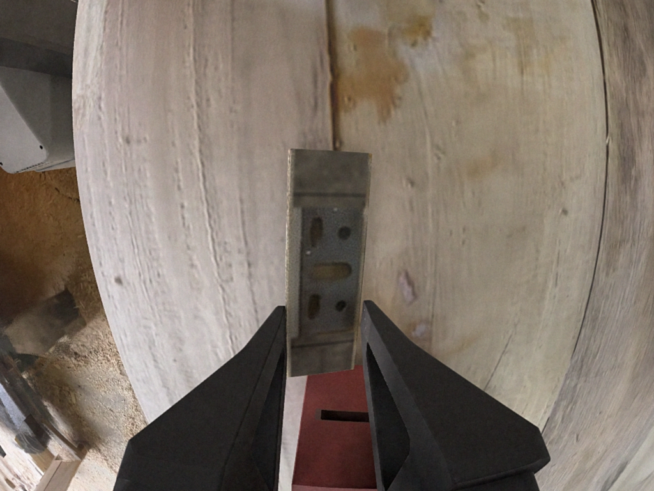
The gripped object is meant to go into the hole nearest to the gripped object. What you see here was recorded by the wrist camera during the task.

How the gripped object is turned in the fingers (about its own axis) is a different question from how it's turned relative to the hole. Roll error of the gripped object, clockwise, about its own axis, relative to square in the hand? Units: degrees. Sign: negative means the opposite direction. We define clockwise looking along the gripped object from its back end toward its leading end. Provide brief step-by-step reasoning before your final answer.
Across its leading end, its midline runs from (286, 375) to (352, 367)
Square in the fingers, that would run from (286, 370) to (354, 372)
So it's rolled about 15° anticlockwise
So: -15

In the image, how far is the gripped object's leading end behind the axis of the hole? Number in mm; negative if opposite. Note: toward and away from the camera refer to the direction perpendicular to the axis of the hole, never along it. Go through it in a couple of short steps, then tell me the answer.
Leading end at (320, 371), hole at (358, 416)
Gap along the axis ≈ 15.6 mm
Pushed straight in, it lands at (318, 400)
Its miss has a component of 11.9 px away from the viewer
Scale that way ≈ 1.65 px/mm
Offset = 11.9 / 1.65 = 7.2 mm
So: 7.2

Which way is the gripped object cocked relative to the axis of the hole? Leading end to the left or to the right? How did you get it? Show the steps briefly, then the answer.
Leading end at (320, 371)
50 mm back along its center line: (326, 248)
If it were straight, that would be at (330, 249)
The difference has a component of 4.2 px to the left
At about 3.02 px/mm, that's 4.2 / 3.02 = 1.4 mm
Its back end leans asin(1.4 / 50) = 2° that way, so its leading end points to the right
So: right

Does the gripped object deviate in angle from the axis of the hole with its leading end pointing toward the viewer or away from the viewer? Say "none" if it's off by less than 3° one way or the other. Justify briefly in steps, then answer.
If it were straight, the gripped object would be seen about 52° from end-on
It's seen about 53° from end-on
Its back end leans 53 - 52 = 1° away from the viewer, so its leading end points toward the viewer
So: none

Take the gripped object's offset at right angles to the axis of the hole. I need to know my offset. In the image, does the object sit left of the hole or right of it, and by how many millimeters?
Left of it, 17.0 mm

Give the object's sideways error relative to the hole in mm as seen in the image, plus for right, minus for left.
-17.0 mm

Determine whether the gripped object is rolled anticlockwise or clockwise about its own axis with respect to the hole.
anticlockwise

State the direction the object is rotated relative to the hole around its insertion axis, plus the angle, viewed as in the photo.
counterclockwise, 18°

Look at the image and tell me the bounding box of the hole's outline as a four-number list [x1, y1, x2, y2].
[320, 409, 395, 422]

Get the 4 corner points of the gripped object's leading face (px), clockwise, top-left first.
(285, 373), (351, 364), (354, 369), (287, 378)
